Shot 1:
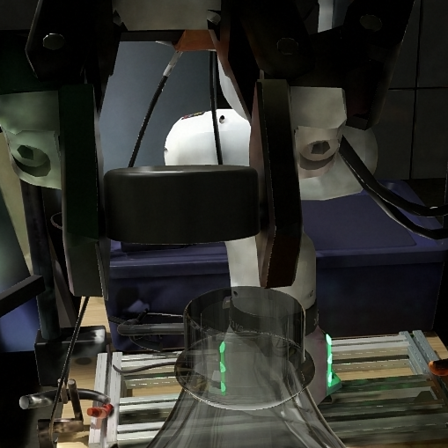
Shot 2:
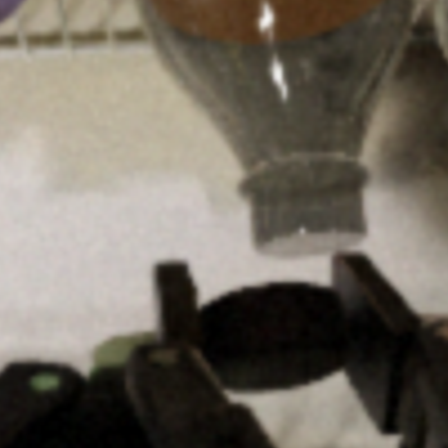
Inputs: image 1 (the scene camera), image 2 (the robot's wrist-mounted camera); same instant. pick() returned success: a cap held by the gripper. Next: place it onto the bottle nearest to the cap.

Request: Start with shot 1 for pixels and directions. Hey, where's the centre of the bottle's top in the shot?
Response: (243, 307)

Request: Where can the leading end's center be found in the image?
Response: (184, 234)

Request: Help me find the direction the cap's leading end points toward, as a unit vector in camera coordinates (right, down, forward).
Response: [0.02, 0.97, 0.24]

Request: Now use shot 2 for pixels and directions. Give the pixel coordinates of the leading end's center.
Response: (268, 312)

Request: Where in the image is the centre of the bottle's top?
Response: (310, 246)

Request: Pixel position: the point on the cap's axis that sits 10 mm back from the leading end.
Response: (273, 359)

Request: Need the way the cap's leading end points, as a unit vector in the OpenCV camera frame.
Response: [-0.04, -0.83, 0.56]

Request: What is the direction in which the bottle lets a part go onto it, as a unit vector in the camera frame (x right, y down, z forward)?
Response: [-0.02, -0.93, 0.37]

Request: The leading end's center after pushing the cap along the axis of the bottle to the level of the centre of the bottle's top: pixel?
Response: (263, 242)

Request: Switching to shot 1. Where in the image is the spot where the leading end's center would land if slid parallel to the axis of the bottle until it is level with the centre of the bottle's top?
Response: (187, 301)

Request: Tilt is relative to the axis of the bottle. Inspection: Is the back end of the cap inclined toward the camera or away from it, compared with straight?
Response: The back end is inclined 12° away from the camera.

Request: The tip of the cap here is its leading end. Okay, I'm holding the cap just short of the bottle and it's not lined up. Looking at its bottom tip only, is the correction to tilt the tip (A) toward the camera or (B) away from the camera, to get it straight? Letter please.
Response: B

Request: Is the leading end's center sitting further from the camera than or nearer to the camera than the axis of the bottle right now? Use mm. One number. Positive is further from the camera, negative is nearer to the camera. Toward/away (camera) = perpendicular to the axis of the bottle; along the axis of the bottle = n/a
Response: 4

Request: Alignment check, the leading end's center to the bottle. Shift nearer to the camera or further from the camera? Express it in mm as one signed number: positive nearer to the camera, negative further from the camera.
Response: 4
